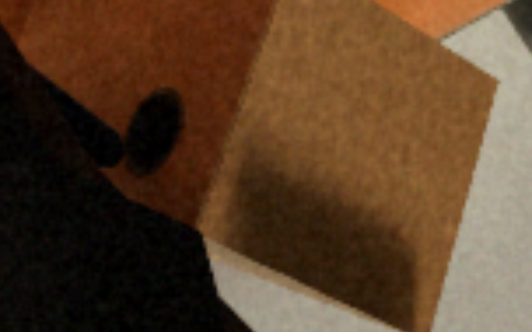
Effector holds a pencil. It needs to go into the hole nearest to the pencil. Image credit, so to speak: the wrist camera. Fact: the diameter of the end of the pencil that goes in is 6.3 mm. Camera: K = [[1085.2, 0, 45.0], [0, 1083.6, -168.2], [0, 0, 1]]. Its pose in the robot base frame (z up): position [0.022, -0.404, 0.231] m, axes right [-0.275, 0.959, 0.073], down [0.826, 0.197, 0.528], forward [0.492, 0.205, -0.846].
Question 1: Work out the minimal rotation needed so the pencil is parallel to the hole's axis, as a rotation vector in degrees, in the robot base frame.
[-14, 6, 1]
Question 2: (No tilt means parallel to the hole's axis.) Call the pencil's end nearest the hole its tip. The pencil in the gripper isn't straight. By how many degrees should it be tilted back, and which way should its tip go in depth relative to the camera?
11°, tip away from the camera
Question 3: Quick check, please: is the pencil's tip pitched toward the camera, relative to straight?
Yes
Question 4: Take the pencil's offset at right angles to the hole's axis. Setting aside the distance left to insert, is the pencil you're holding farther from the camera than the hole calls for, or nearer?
Farther
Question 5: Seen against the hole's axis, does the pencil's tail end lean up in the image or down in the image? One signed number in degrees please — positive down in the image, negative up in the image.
-10
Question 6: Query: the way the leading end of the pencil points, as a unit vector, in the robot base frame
[0.37, 0.89, 0.26]
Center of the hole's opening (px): [153, 131]
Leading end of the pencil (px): [117, 157]
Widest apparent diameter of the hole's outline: 82 px
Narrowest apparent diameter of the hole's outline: 46 px
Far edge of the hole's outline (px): [132, 121]
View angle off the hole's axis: 56 degrees
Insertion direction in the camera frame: [0.79, 0.49, 0.37]
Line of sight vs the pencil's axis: 68 degrees
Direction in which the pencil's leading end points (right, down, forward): [0.77, 0.62, 0.15]
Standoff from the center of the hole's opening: 2.4 mm
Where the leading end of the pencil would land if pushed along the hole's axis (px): [130, 163]
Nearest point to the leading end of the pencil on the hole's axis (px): [141, 124]
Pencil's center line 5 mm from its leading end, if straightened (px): [92, 145]
